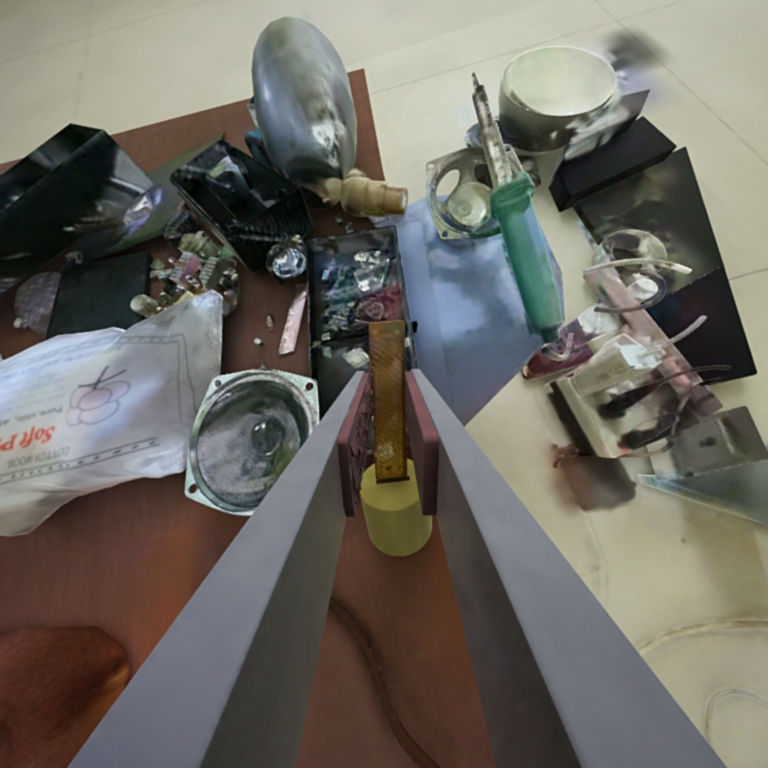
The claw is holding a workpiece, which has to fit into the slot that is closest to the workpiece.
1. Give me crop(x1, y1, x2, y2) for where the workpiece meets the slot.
crop(300, 350, 470, 520)
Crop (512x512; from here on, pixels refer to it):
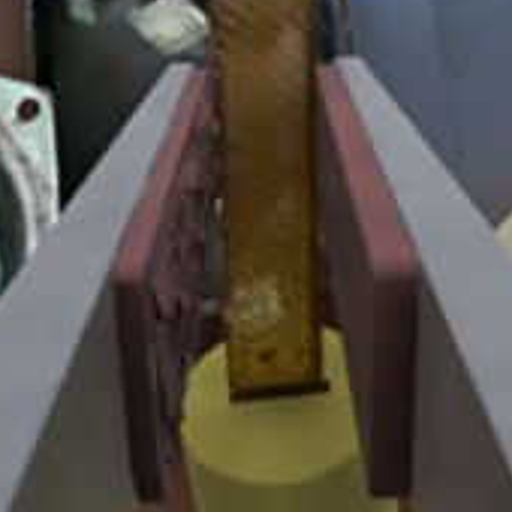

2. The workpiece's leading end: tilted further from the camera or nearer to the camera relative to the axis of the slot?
nearer

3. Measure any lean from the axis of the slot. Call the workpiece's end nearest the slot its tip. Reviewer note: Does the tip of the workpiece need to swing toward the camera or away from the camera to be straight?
The tip needs to swing 2.6° away from the camera.

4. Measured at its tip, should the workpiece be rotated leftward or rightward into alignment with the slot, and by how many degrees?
Rightward, 5.8°

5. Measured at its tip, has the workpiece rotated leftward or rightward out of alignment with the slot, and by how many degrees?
Leftward, 5.8°

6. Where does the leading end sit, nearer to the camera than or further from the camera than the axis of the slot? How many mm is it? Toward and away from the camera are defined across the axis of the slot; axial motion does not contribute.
0.3 mm further

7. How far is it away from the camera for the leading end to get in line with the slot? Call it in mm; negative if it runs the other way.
-0.3

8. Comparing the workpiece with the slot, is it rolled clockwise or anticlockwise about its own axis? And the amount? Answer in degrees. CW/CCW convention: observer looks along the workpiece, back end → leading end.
1.3° clockwise

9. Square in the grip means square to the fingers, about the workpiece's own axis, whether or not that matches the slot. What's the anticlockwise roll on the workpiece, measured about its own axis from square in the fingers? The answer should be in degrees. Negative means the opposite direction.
-0.3

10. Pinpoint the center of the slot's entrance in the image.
[279, 391]

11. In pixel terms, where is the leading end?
[274, 385]

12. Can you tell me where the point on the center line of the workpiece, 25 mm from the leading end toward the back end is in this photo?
[269, 246]

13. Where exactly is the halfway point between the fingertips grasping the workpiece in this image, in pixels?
[266, 130]

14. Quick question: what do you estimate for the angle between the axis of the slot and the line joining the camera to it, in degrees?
47.1

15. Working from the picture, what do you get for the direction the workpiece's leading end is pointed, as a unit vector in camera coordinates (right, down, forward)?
[0.04, 0.96, 0.29]

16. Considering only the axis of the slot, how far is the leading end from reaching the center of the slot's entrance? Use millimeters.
1.2 mm

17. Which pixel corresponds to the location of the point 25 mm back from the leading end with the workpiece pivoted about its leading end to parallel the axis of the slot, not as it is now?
[253, 252]

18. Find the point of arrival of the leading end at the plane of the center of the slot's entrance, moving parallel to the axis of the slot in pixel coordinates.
[275, 390]
